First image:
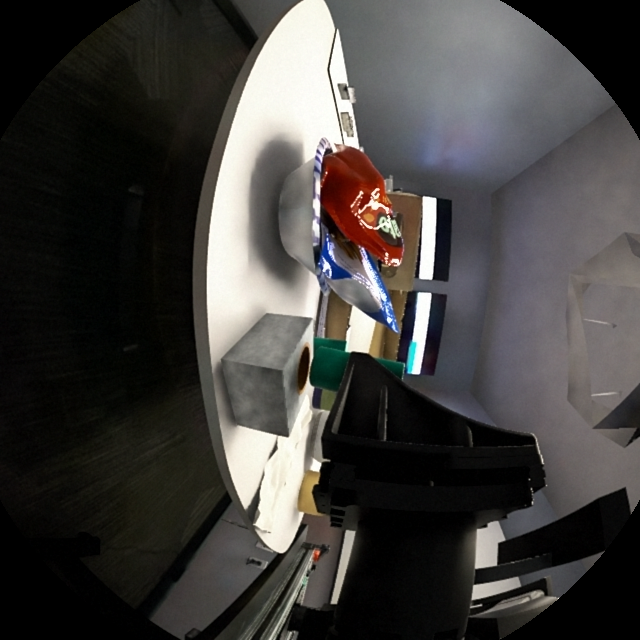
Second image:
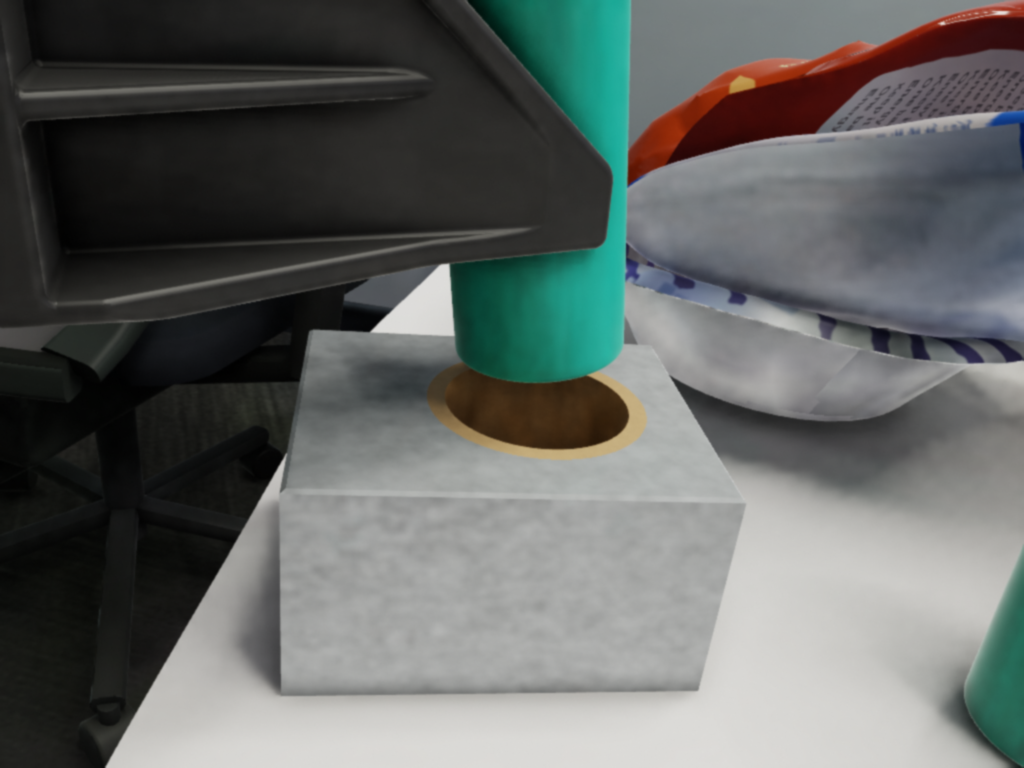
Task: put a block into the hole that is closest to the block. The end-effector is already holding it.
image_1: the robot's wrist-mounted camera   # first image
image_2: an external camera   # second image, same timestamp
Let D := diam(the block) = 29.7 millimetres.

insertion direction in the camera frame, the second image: [-0.10, 0.89, 0.44]
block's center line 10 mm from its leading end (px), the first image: (329, 369)

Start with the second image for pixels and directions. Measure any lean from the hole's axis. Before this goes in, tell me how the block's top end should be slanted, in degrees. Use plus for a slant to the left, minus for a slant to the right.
-8°

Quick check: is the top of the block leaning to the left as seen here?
Yes.
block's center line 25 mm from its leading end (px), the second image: (535, 209)
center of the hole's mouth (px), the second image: (537, 402)
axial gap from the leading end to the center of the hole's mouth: 9 mm
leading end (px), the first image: (316, 366)

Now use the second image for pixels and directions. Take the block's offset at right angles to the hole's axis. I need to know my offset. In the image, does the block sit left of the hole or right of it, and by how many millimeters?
Left of it, 1 mm
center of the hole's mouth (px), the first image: (304, 368)
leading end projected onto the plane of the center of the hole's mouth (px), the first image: (304, 364)

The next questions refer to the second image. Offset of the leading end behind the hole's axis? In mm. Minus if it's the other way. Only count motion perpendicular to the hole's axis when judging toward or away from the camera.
4
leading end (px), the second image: (539, 346)

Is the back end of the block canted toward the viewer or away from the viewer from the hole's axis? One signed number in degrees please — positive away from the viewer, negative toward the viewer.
-2

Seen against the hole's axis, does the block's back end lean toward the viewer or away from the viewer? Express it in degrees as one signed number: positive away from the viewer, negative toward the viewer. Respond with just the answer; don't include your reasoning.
-2
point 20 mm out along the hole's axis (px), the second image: (550, 297)
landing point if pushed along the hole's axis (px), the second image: (533, 392)
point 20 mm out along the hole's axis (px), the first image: (331, 372)

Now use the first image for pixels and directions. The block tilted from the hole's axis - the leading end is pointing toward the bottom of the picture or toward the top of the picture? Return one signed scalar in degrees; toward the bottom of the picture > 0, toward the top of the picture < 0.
-5

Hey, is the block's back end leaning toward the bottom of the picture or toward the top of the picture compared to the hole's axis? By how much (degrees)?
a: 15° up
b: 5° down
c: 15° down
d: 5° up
b
